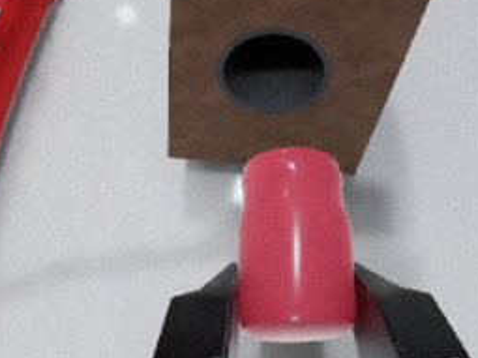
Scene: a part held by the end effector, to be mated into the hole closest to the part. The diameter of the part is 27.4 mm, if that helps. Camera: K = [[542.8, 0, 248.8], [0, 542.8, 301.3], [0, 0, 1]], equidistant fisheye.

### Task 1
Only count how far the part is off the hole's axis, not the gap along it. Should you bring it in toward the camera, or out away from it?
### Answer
In toward the camera
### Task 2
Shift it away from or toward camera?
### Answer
Toward
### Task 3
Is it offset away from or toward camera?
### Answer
Away
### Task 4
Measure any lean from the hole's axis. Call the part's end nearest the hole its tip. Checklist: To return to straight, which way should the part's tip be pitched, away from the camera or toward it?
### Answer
The tip should be pitched 14° away from the camera.
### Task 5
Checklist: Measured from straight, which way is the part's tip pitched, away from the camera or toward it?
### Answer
The tip is pitched 14° toward the camera.
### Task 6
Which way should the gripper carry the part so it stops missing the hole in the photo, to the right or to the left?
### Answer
It should carry it to the left.
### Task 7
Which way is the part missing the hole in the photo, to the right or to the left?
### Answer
It's missing it to the right.
